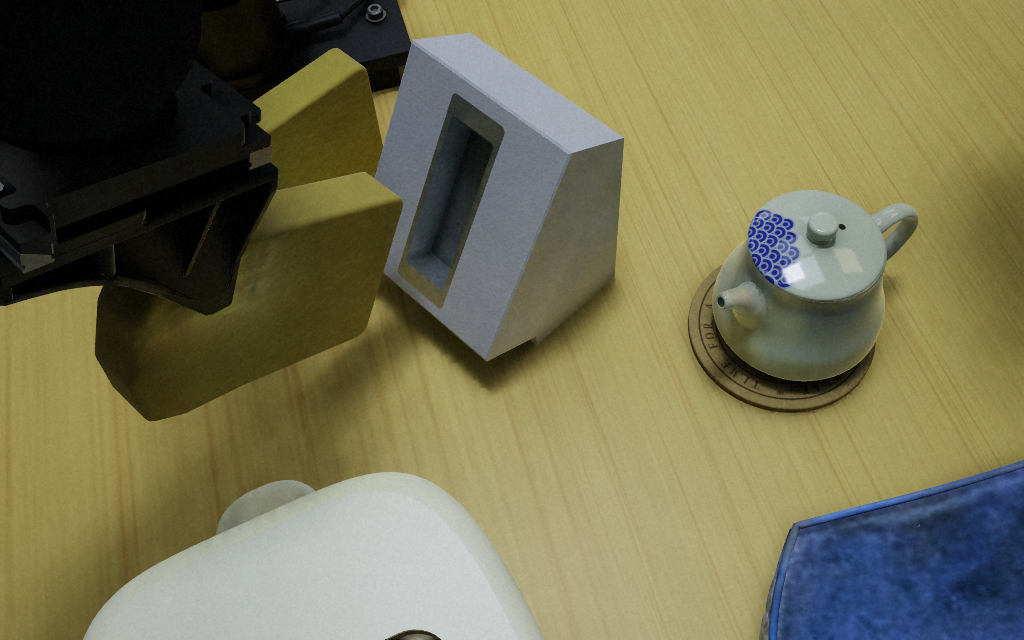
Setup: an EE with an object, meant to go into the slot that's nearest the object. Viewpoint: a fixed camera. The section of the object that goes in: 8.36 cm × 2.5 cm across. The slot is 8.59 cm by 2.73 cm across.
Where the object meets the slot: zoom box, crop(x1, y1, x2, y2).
crop(0, 0, 590, 590)
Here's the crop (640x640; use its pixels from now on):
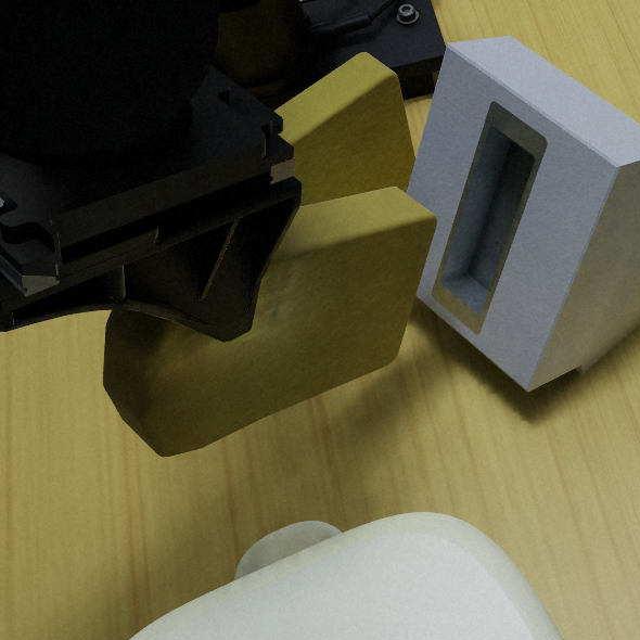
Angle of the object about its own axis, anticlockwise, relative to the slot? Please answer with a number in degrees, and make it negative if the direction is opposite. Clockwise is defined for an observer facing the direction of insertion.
1
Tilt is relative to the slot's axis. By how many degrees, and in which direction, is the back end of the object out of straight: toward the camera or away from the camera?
3°, toward the camera
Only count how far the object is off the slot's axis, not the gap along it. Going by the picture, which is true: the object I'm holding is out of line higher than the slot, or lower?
lower
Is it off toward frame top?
No
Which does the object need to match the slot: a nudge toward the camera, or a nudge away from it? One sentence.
It needs a nudge toward the camera.
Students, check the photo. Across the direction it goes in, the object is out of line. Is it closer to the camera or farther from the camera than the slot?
Farther
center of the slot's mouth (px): (484, 224)
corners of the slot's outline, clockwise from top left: (490, 124), (535, 157), (479, 316), (440, 282)
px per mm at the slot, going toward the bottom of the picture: 2.3
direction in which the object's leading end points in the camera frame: [0.59, -0.30, 0.75]
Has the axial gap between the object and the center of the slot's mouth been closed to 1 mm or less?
no
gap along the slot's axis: 29.3 mm
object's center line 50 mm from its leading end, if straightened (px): (310, 306)
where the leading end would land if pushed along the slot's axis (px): (445, 260)
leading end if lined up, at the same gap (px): (438, 238)
